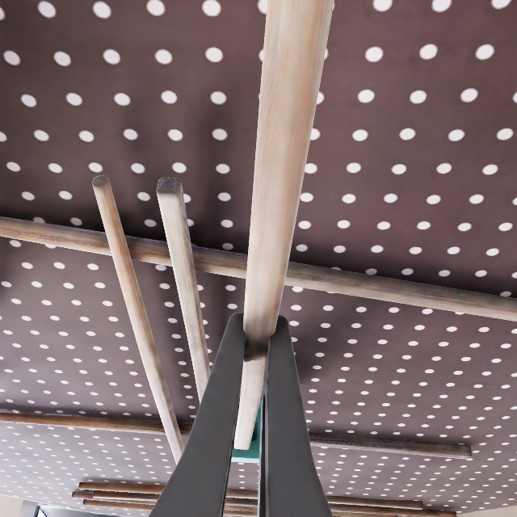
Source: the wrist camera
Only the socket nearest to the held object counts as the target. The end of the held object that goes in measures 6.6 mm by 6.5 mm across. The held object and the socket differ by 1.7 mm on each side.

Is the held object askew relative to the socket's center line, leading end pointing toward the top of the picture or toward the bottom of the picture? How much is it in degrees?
Down, 4.8°

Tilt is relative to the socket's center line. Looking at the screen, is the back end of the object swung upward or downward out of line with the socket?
upward

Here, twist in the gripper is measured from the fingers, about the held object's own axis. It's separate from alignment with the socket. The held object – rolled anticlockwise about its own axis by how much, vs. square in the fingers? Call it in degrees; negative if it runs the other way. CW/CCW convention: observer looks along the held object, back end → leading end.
-0.3

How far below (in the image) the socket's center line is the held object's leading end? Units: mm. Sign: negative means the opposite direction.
5.6

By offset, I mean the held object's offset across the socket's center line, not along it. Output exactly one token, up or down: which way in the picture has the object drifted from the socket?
down

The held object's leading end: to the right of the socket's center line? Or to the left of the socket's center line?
Left

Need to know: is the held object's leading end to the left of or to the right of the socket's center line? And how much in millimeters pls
Left, 1.3 mm

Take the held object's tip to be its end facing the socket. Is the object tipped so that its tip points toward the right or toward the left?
Its tip points toward the left.

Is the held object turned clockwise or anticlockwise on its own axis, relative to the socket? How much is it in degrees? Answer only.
Clockwise, 1.8°
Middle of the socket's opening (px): (245, 428)
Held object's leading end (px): (242, 441)
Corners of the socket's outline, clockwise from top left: (234, 415), (257, 416), (256, 441), (233, 440)
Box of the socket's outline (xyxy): [233, 415, 257, 441]
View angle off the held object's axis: 10.5°
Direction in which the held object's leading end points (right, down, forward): [-0.05, 0.46, 0.88]

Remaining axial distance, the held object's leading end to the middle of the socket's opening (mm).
Unclear from nearly end-on: probably 0 to 21 mm. A side view would settle it.
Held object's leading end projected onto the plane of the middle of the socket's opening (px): (242, 442)
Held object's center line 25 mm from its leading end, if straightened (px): (239, 434)
